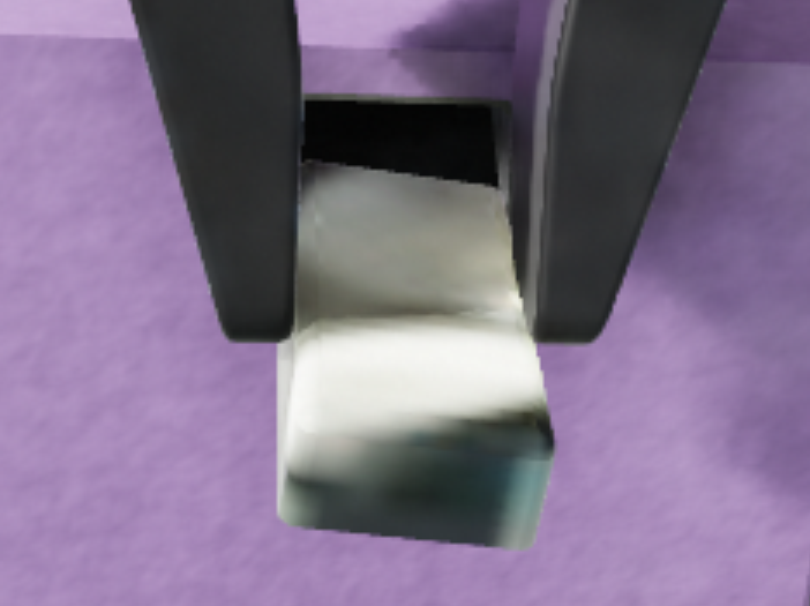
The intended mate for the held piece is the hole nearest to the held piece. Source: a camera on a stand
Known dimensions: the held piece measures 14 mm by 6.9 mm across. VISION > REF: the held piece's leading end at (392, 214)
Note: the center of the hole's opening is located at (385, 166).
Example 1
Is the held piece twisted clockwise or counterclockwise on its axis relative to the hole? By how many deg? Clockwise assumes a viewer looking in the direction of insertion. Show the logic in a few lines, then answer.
Across its leading end, its midline runs from (285, 200) to (496, 229)
Matched to the hole, that would run from (284, 213) to (498, 216)
So it's rolled about 8° clockwise
Final answer: Clockwise, 8°
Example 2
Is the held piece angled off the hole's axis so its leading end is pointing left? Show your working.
Leading end at (392, 214)
30 mm back along its center line: (418, 453)
If it were straight, that would be at (399, 490)
The difference has a component of 19.2 px right
At about 18.56 px/mm, that's 19.2 / 18.56 = 1.0 mm
Its rear end leans asin(1.0 / 30) = 2° that way, so its leading end points left
Final answer: Yes
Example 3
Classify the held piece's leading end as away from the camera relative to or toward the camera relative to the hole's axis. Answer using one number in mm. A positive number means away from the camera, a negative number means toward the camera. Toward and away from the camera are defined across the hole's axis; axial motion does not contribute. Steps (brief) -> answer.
Leading end at (392, 214), hole at (385, 166)
Gap along the axis ≈ 9.2 mm
Pushed straight in, it lands at (390, 148)
Its miss has a component of 18.6 px toward the camera
Scale that way ≈ 12.63 px/mm
Offset = 18.6 / 12.63 = 1.5 mm
Final answer: -1.5
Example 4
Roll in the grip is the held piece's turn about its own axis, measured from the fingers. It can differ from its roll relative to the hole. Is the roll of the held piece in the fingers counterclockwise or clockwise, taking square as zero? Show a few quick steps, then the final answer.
Across its leading end, its midline runs from (285, 200) to (496, 229)
Square in the fingers, that would run from (284, 212) to (498, 217)
So it's rolled about 7° clockwise
Final answer: Clockwise
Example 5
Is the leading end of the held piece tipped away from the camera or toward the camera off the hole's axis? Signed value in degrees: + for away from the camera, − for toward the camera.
+5
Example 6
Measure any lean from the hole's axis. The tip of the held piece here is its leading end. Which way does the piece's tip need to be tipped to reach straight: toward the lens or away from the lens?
Toward the lens, by 5°.
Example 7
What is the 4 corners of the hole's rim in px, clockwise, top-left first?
(261, 97), (514, 106), (504, 232), (258, 226)
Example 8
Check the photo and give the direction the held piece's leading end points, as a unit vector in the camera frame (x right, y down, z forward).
[-0.17, -0.39, 0.91]
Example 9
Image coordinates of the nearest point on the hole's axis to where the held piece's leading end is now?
(387, 234)
